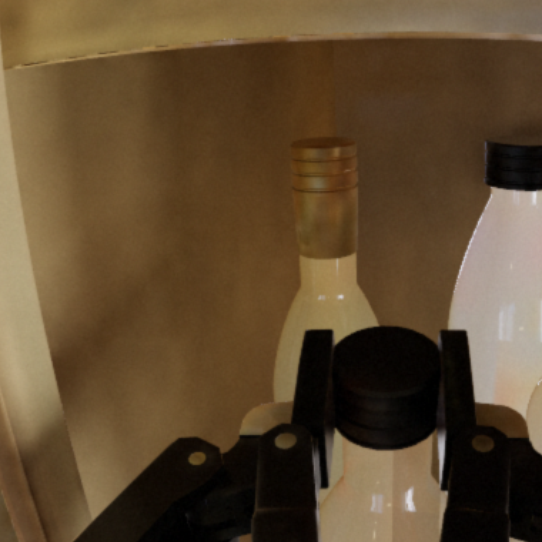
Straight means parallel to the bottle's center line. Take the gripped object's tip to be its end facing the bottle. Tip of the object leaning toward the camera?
No

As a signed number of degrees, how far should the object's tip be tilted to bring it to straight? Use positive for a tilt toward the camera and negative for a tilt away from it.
+11°
